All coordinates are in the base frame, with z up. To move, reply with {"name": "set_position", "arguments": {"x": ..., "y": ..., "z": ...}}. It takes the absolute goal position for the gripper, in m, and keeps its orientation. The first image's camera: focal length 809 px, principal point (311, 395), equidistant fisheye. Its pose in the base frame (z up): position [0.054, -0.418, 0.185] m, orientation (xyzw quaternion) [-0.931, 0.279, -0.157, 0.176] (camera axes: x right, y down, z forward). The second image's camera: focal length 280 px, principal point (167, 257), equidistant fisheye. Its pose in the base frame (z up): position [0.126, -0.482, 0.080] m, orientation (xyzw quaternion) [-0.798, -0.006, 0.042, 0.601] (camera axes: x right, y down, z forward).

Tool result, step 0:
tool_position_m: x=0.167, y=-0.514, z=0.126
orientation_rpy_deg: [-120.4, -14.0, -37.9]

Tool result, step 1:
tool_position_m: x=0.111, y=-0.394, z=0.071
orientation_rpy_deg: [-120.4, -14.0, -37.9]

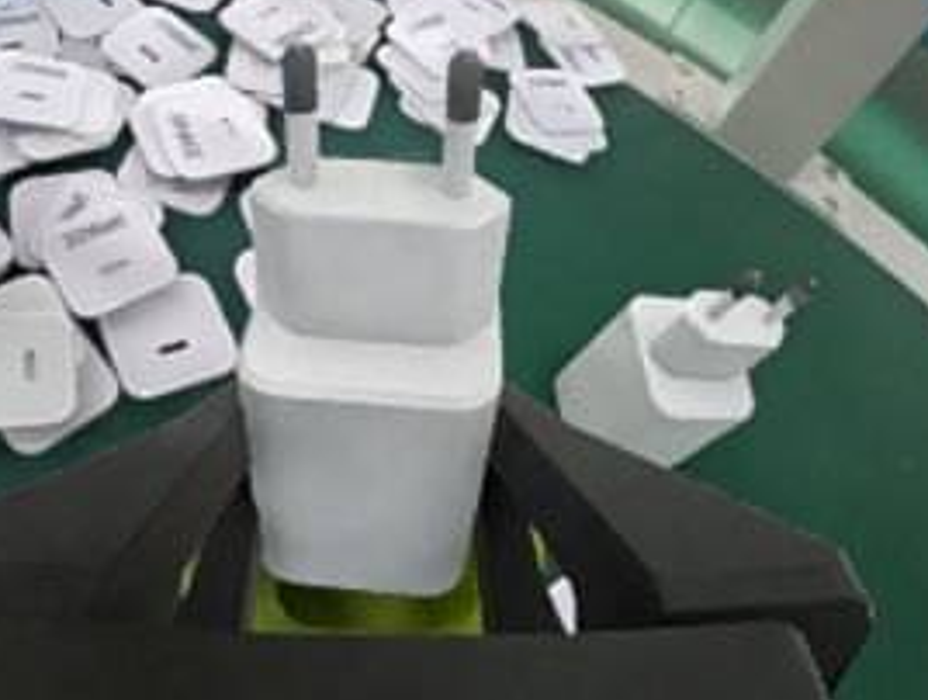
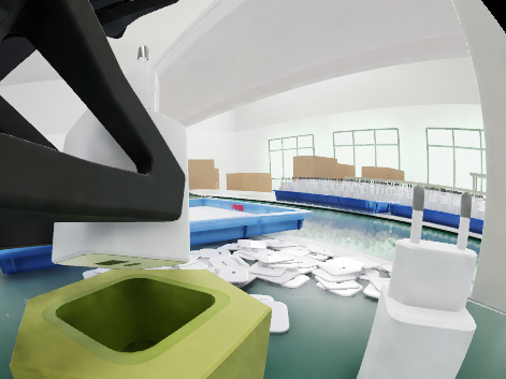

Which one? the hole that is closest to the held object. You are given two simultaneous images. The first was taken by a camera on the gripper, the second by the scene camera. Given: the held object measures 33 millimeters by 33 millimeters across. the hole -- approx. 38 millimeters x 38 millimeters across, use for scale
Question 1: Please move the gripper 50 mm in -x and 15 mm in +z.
{"name": "set_position", "arguments": {"x": 0.061, "y": -0.394, "z": 0.086}}
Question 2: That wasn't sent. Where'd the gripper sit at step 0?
x=0.167, y=-0.514, z=0.126
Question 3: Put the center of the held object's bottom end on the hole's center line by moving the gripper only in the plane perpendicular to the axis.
{"name": "set_position", "arguments": {"x": 0.115, "y": -0.397, "z": 0.071}}
